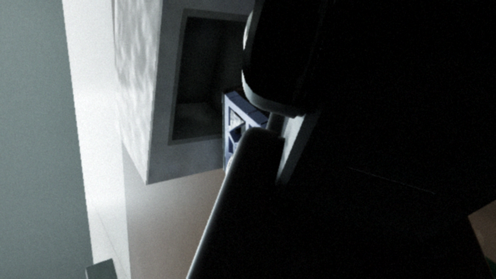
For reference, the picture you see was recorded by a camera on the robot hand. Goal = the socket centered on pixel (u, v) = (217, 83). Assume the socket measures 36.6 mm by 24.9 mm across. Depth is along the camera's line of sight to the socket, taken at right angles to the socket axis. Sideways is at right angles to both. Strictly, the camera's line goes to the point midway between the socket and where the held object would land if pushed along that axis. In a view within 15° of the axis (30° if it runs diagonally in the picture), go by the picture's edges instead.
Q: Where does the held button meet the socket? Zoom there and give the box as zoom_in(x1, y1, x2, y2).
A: zoom_in(100, 0, 370, 270)
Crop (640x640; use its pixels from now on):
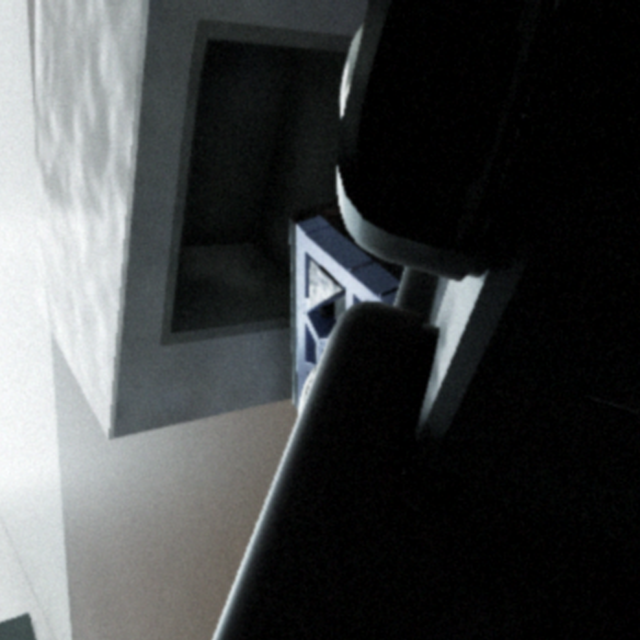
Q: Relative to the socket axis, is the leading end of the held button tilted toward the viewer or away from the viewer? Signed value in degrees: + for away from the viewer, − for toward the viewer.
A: 0
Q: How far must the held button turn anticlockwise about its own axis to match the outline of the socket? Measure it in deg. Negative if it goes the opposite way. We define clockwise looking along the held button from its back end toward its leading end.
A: -14
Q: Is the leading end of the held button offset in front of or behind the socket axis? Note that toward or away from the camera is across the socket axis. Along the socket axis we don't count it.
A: behind
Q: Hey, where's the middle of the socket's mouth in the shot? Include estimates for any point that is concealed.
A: (279, 198)
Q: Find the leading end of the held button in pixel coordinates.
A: (353, 294)
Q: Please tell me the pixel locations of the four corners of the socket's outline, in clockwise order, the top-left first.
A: (206, 28), (394, 58), (327, 312), (168, 334)
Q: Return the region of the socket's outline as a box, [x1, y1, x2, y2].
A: [168, 28, 394, 334]
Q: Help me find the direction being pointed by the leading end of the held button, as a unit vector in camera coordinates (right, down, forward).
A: [-0.57, -0.53, 0.63]
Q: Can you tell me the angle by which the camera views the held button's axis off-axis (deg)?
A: 49°
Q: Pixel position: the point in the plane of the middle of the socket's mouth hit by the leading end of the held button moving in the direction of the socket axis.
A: (349, 290)
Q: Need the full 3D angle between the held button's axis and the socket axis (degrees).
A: 0°
